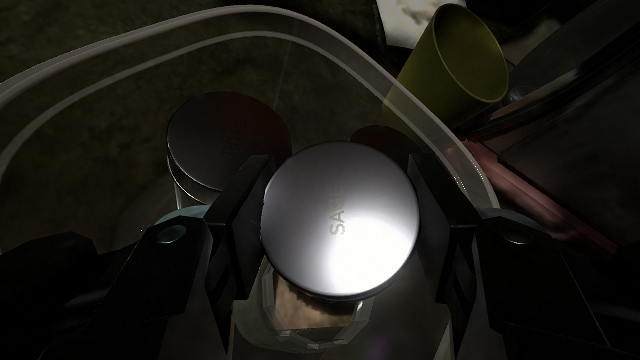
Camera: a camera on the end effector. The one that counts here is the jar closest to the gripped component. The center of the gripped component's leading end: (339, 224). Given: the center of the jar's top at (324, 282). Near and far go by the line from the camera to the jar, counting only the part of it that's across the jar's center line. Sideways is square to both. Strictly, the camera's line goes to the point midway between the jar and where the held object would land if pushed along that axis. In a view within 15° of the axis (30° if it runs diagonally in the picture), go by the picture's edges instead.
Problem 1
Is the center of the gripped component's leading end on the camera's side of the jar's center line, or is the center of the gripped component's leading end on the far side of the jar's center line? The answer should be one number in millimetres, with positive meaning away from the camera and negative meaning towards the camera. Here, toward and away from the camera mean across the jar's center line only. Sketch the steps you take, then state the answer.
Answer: Leading end at (339, 224), jar at (324, 282)
Gap along the axis ≈ 15.5 mm
Pushed straight on, it lands at (322, 238)
Its miss has a component of 19.6 px away from the camera
Scale that way ≈ 2.71 px/mm
Offset = 19.6 / 2.71 = 7.2 mm
=> 7.2
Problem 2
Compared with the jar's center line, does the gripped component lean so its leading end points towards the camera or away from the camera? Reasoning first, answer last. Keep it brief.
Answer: Leading end at (339, 224)
10 mm back along its center line: (337, 214)
If it were straight, that would be at (354, 213)
The difference has a component of 13.1 px towards the camera
At about 3.04 px/mm, that's 13.1 / 3.04 = 4.3 mm
Its tail end leans asin(4.3 / 10) = 25° that way, so its leading end points away from the camera
=> Away
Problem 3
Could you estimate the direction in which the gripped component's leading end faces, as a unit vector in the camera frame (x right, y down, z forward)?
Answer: [0.13, 0.40, 0.91]
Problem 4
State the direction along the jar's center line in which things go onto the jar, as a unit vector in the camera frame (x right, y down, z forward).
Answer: [-0.35, 0.44, 0.83]
